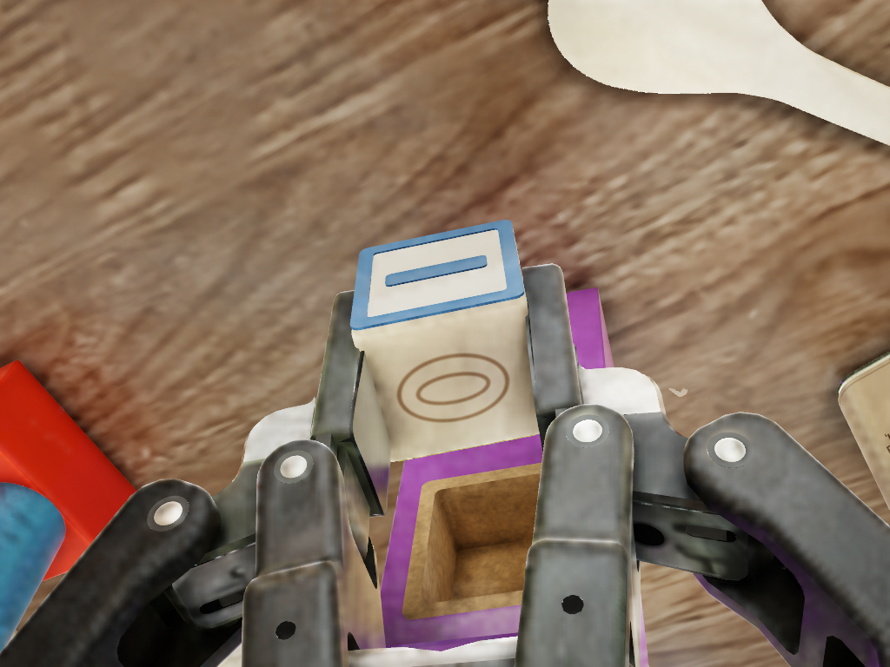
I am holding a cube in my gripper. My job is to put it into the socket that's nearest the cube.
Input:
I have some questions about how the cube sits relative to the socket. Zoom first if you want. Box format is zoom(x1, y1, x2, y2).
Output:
zoom(150, 117, 700, 667)
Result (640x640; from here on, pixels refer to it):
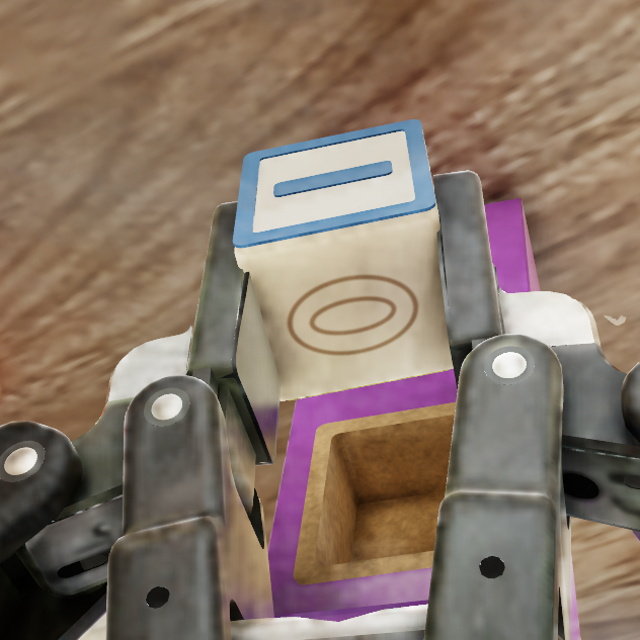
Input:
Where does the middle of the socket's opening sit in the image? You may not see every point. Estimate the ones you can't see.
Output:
(410, 483)
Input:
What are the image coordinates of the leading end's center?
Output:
(365, 334)
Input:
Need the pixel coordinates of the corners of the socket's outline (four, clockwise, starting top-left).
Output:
(332, 431), (497, 408), (503, 545), (313, 566)
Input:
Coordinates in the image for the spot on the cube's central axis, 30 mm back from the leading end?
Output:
(328, 178)
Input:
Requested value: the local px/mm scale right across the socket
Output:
5.9
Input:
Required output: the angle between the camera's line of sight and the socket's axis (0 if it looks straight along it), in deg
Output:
47°
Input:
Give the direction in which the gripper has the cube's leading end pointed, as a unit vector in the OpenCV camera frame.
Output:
[0.20, 0.84, 0.51]
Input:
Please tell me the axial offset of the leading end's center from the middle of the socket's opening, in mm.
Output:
24 mm
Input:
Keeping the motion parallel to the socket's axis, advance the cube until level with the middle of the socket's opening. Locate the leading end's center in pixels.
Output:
(398, 440)
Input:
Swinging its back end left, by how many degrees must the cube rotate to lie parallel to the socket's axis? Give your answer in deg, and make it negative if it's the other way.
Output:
3
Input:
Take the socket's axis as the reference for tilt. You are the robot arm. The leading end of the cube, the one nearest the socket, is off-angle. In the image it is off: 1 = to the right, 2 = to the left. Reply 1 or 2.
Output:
2
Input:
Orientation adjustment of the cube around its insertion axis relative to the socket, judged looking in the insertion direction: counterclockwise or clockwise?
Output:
clockwise
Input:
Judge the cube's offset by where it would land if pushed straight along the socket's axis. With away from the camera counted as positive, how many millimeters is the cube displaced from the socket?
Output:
11 mm
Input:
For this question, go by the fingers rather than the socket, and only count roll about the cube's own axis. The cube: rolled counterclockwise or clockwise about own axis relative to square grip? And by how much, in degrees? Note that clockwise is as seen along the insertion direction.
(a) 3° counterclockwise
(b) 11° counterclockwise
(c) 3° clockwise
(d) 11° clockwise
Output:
a
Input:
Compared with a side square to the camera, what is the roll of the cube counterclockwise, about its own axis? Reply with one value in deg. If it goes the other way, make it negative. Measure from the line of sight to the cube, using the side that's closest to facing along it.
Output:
-6
